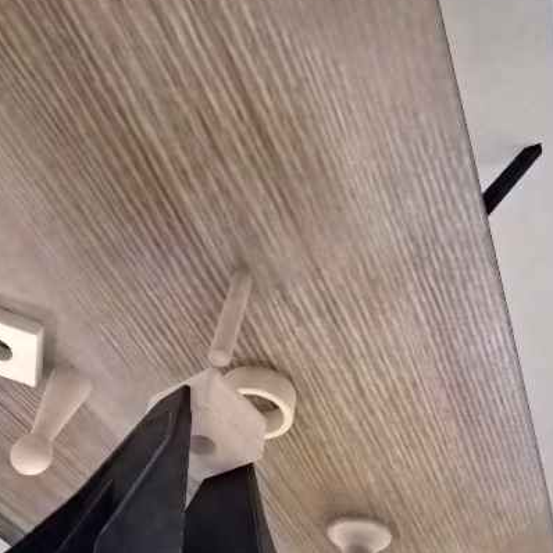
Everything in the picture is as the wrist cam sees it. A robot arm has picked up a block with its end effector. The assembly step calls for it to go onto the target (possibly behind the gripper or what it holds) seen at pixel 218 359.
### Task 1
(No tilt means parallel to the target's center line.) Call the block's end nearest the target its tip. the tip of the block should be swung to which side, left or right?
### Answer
right
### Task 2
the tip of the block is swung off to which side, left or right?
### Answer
left
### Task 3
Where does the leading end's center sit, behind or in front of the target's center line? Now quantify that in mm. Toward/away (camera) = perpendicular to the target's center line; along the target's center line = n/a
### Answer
In front, 2 mm
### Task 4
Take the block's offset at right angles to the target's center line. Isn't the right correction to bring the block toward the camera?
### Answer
No
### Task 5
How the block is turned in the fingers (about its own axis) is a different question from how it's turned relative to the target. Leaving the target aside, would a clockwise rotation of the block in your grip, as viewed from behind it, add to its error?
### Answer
No
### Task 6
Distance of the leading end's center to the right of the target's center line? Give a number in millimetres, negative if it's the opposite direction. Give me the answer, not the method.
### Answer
2
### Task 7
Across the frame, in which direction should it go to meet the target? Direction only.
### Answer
left
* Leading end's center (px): (209, 409)
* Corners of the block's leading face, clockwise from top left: (149, 397), (213, 365), (269, 420), (205, 446)
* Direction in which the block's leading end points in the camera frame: [0.13, -0.65, 0.75]
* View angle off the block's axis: 50°
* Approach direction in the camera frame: [0.19, -0.68, 0.71]
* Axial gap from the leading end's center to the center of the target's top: 25 mm
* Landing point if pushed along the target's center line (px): (224, 356)
